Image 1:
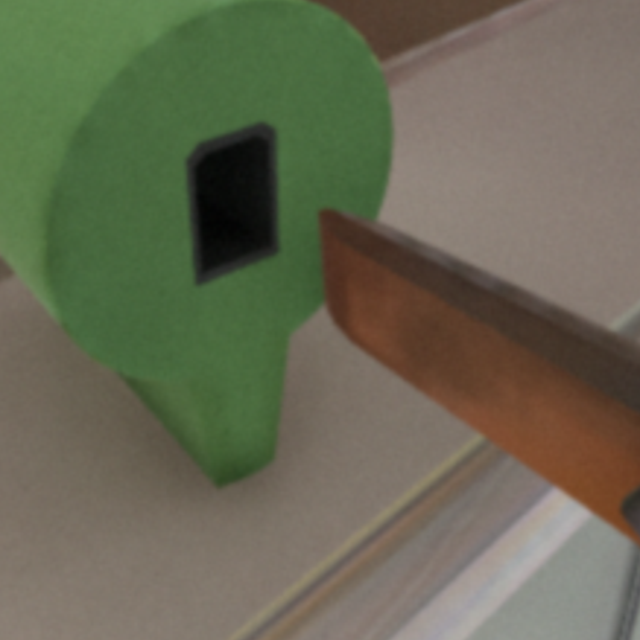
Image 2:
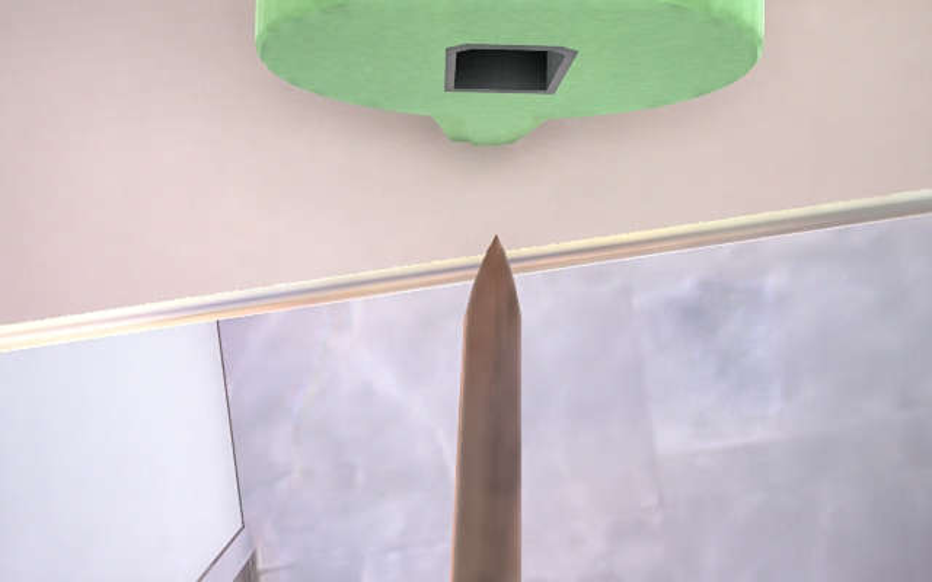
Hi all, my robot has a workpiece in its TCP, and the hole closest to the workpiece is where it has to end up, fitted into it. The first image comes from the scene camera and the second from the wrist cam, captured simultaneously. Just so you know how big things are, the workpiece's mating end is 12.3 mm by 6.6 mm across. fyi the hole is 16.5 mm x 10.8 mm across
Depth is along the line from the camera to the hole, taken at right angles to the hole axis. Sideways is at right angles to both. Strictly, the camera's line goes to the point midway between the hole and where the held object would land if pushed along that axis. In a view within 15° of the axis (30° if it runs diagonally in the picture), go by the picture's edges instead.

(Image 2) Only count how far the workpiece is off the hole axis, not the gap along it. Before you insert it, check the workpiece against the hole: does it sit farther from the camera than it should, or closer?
Closer

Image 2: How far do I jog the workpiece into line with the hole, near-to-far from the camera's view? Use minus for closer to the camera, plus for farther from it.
+2.7 mm

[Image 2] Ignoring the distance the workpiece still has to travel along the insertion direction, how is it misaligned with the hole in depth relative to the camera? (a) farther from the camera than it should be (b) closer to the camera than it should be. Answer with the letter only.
b

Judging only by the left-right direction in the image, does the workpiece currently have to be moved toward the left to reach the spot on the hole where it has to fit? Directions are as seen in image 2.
No

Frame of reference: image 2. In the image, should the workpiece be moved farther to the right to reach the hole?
Yes

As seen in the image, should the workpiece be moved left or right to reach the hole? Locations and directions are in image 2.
Right

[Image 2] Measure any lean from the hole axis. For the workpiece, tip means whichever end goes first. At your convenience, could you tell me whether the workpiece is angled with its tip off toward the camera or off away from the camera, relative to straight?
Away
